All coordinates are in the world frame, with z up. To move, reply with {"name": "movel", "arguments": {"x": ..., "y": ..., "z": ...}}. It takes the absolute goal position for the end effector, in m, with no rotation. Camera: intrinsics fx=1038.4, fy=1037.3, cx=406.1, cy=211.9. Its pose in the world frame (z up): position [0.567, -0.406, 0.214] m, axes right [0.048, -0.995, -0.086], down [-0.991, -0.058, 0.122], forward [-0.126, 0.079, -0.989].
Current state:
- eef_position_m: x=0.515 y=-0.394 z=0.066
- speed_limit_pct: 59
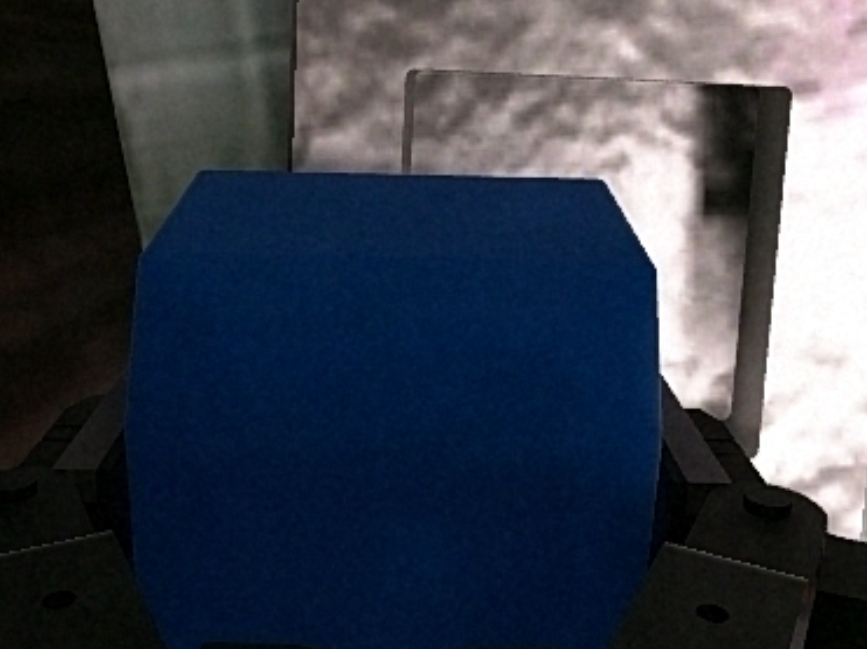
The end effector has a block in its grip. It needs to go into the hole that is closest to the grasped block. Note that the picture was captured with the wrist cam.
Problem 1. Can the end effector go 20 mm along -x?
{"name": "movel", "arguments": {"x": 0.495, "y": -0.394, "z": 0.066}}
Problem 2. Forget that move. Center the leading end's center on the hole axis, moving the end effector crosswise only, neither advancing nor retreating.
{"name": "movel", "arguments": {"x": 0.529, "y": -0.425, "z": 0.066}}
